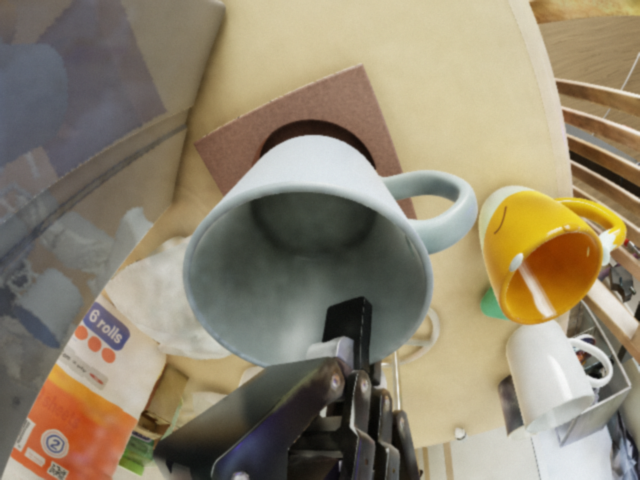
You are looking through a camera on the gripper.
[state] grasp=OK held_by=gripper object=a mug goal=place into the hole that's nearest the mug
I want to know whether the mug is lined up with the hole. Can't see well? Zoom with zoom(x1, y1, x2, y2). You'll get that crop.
zoom(120, 110, 430, 420)
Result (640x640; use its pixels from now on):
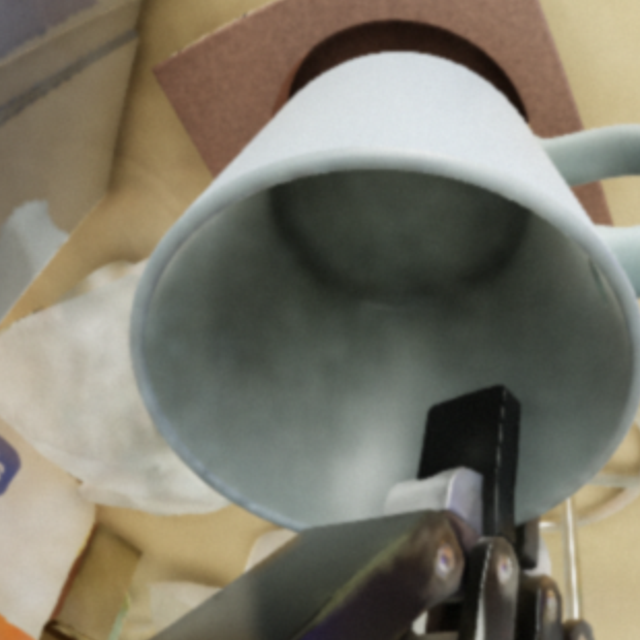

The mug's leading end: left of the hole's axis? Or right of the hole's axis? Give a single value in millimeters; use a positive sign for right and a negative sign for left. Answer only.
4

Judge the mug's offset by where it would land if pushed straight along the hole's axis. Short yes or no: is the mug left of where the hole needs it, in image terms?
No

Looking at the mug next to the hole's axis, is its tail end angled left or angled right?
Right

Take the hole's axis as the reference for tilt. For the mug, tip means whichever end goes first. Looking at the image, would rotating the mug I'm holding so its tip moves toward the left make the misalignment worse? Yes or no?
Yes

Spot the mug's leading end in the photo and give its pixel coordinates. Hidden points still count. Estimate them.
(401, 185)

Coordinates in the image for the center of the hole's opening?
(398, 151)

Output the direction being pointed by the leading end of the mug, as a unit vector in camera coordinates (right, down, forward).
[0.02, -0.52, 0.85]

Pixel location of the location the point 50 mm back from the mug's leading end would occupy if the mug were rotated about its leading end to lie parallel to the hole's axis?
(373, 287)

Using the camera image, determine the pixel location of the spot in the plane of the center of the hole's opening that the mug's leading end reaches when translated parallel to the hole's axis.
(410, 151)
